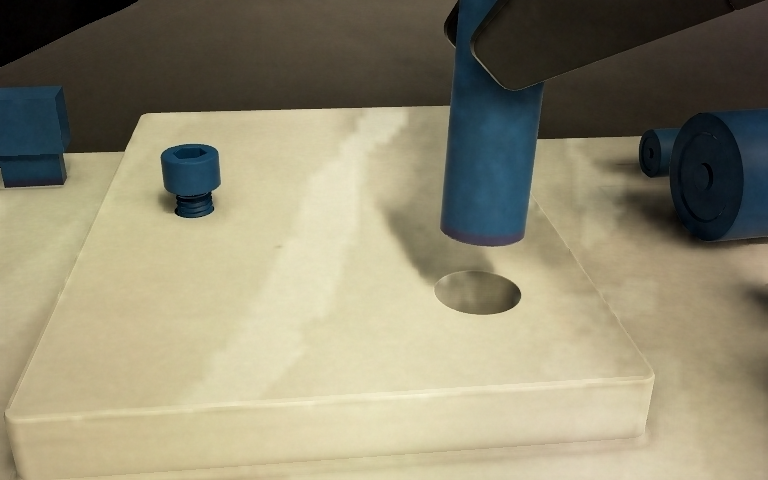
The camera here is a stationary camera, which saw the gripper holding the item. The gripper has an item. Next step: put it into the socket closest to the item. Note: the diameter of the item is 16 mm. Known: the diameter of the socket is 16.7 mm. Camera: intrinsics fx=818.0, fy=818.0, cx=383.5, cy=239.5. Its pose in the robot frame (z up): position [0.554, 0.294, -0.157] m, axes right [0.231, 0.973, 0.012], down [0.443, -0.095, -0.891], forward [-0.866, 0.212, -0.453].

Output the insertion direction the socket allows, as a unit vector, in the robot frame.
[0.00, 0.00, -1.00]
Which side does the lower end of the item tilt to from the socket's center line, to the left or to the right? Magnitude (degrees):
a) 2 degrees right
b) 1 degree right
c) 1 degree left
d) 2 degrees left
d
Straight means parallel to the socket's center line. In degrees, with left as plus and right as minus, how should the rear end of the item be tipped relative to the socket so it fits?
+2°
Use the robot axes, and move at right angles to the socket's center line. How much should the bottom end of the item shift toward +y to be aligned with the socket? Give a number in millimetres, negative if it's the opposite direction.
0.2
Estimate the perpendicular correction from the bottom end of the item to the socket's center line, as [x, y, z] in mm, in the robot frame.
[-0.4, 0.2, 0.0]
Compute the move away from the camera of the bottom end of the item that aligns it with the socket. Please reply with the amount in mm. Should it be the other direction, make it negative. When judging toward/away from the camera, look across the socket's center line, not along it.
0.4
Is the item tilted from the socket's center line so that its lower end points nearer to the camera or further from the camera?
Nearer
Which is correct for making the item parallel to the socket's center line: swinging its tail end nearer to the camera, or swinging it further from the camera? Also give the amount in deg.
Nearer, 7 degrees
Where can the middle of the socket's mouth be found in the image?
[477, 291]
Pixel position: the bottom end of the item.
[481, 232]
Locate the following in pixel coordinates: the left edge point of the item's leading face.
[439, 227]
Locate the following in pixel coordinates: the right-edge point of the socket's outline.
[520, 294]
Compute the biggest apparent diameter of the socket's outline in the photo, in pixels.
86 px
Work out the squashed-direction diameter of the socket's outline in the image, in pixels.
43 px
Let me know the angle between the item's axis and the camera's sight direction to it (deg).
71 degrees
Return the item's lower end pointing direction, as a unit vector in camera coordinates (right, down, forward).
[-0.06, 0.94, 0.35]
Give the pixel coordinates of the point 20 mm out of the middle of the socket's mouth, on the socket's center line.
[484, 198]
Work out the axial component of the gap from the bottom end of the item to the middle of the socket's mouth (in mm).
13.1 mm
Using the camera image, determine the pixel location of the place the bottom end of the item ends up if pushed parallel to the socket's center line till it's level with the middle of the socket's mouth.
[477, 292]
